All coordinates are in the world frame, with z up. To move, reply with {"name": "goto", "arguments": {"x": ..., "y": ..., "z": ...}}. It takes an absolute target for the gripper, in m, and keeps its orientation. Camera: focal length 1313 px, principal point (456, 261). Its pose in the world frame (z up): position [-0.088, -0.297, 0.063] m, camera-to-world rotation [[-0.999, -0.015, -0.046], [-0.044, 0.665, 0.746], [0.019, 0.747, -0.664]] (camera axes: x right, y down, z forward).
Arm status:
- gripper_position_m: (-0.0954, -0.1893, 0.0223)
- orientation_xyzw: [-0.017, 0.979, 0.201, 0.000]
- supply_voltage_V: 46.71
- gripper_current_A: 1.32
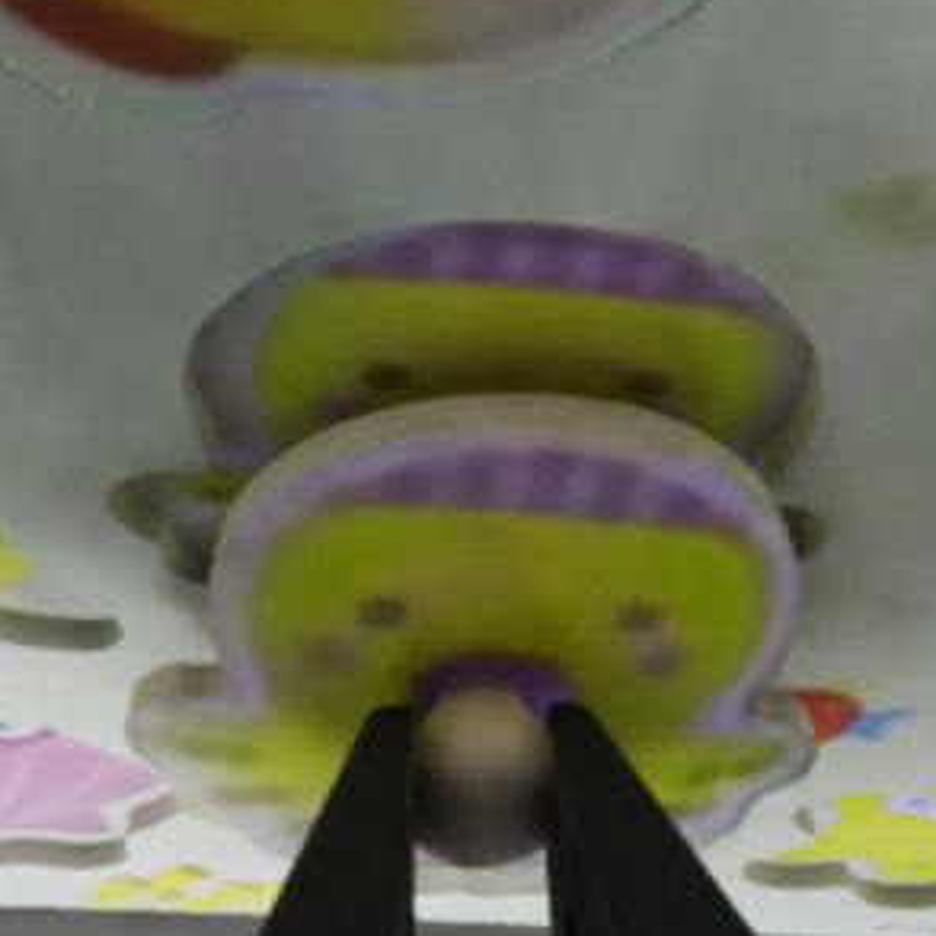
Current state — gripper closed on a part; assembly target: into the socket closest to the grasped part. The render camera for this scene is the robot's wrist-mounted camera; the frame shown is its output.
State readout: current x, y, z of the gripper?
(-0.0954, -0.1893, 0.0223)
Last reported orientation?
[-0.017, 0.979, 0.201, 0.000]
